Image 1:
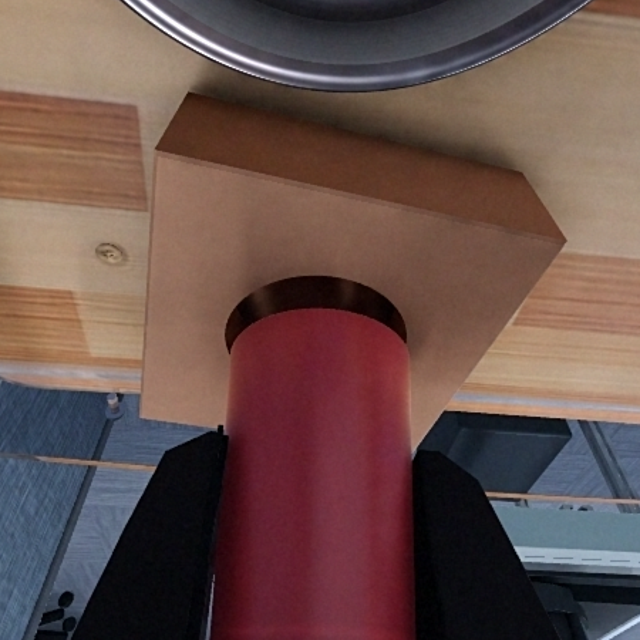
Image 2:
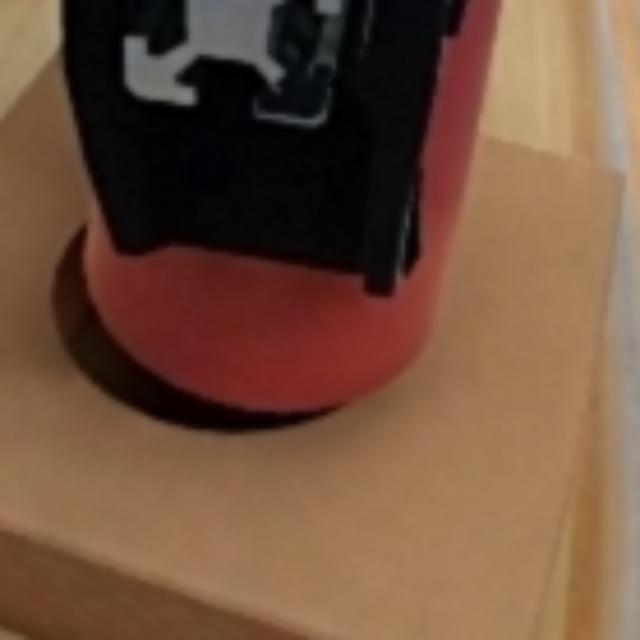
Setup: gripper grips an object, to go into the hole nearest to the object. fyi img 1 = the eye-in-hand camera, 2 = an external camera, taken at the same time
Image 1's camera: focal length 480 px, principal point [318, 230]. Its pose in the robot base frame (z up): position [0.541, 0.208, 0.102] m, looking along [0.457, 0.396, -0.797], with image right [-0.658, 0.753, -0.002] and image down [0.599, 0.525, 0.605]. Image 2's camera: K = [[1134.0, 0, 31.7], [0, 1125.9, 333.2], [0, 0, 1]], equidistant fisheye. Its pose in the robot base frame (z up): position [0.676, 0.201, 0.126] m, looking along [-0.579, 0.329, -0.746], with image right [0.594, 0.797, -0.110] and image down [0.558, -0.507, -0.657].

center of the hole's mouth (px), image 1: [315, 342]
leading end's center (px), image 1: [319, 362]
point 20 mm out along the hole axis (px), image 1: [315, 419]
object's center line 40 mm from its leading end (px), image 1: [314, 563]
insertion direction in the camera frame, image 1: [0.00, -0.60, 0.80]
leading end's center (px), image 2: [264, 266]
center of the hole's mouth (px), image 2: [231, 287]
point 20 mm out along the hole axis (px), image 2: [234, 158]
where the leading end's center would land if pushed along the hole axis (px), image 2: [263, 284]
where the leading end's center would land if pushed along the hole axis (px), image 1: [319, 352]
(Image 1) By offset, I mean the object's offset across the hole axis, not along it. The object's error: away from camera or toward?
Away from the camera.
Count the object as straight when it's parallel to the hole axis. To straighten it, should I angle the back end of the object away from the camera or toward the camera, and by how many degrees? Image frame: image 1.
Toward the camera, 5.8 degrees
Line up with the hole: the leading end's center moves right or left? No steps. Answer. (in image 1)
left
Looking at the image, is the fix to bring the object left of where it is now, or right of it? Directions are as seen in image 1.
The fix is to bring it left.
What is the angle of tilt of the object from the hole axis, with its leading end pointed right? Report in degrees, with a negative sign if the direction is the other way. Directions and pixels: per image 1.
1.2
